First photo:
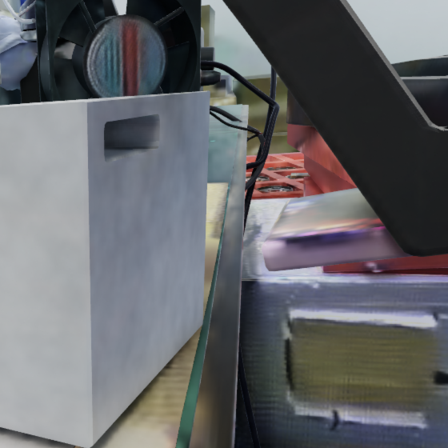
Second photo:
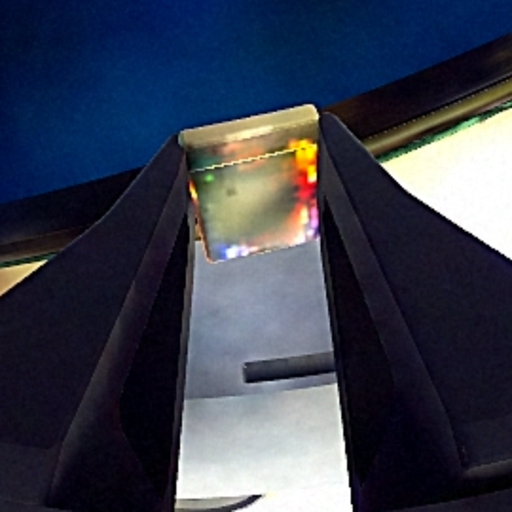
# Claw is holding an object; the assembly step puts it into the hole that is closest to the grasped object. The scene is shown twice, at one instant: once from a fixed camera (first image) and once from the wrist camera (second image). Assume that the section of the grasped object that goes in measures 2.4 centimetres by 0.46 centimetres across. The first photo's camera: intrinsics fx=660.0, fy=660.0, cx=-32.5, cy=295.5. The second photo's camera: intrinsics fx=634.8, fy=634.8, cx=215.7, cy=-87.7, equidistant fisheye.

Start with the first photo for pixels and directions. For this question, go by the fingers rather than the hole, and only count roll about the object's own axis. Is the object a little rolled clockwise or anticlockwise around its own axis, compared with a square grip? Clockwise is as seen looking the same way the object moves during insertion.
anticlockwise

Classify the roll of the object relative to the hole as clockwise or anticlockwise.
anticlockwise

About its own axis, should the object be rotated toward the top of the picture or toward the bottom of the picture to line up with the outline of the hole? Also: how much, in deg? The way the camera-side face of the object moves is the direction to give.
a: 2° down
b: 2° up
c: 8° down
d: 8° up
d

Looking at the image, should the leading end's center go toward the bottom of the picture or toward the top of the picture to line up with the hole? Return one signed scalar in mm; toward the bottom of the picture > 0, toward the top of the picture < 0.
-15.2

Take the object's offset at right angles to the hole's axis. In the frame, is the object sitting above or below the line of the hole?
Below

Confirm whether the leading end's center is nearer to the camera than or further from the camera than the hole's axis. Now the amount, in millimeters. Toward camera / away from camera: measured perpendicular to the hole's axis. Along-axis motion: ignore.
further, 7.1 mm

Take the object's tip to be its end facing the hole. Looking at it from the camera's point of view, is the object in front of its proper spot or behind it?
behind

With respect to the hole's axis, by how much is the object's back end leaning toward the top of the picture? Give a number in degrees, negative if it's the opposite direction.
12

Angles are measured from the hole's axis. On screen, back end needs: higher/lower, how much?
Lower, 12°

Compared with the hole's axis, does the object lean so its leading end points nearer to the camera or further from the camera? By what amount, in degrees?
further, 2°

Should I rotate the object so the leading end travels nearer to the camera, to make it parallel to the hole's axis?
yes
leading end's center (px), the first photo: [275, 233]
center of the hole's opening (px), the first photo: [134, 136]
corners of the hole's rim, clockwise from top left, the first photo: [103, 122], [159, 113], [159, 148], [104, 163]
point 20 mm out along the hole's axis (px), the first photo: [266, 132]
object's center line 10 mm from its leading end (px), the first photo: [347, 223]
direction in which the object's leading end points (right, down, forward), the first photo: [-0.79, 0.10, 0.60]
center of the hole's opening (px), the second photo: [305, 365]
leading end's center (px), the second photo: [265, 245]
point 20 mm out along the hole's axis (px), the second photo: [298, 299]
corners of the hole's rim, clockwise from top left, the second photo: [241, 362], [366, 345], [371, 365], [242, 384]
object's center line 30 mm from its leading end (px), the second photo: [250, 138]
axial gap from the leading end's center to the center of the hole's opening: 21.3 mm
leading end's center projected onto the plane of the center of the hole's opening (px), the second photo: [275, 315]
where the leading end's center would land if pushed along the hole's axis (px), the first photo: [144, 227]
